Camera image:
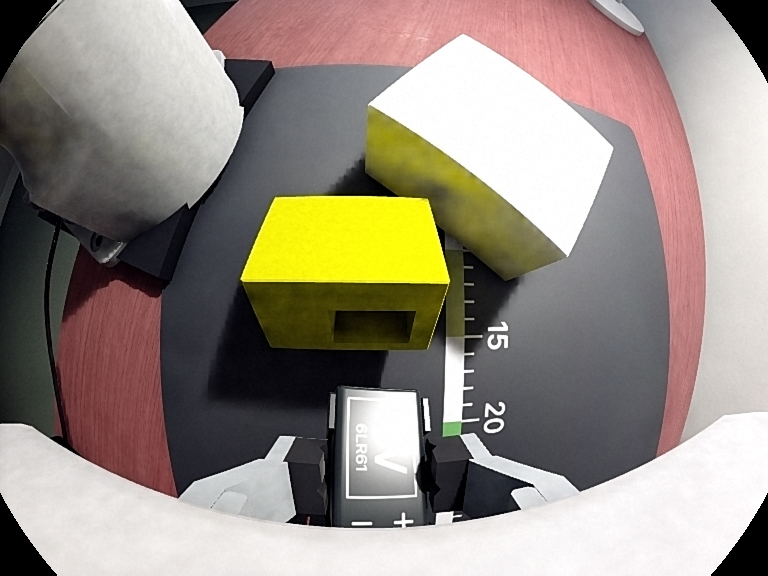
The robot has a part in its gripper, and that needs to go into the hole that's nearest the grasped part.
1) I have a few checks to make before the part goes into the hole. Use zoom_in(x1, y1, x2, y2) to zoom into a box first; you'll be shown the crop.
zoom_in(200, 216, 560, 576)
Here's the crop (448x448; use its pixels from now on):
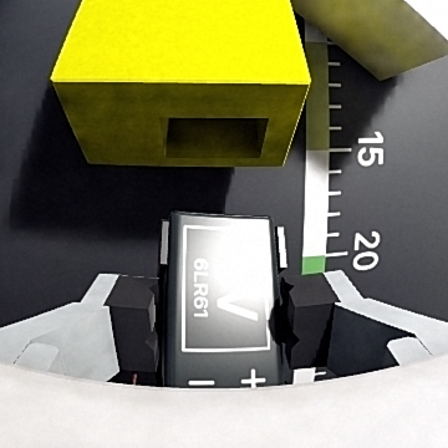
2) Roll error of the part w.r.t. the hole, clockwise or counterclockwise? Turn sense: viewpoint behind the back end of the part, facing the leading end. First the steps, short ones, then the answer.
Across its leading end, its midline runs from [161, 217] to [269, 222]
Matched to the hole, that would run from [161, 219] to [271, 220]
So it's rolled about 9° clockwise
=> Clockwise
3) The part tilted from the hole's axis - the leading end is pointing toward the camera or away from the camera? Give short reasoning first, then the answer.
If it were straight, the part would be seen about 68° from end-on
It's seen about 71° from end-on
Its back end leans 71 - 68 = 3° away from the camera, so its leading end points toward the camera
=> Toward
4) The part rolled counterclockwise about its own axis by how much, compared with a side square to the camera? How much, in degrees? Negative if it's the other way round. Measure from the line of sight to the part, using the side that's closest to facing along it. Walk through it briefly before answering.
Across its leading end, its midline runs from [161, 217] to [269, 222]
Square to the camera, that would run from [161, 220] to [271, 219]
So it's rolled about 11° clockwise
=> -11
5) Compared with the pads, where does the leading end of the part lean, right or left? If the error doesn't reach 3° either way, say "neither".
neither
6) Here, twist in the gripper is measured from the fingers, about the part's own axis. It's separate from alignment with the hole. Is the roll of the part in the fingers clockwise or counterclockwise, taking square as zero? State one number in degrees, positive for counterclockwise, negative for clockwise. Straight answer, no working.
-11
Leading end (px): [216, 220]
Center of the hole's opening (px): [213, 139]
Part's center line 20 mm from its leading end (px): [217, 296]
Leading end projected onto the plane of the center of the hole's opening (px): [215, 139]
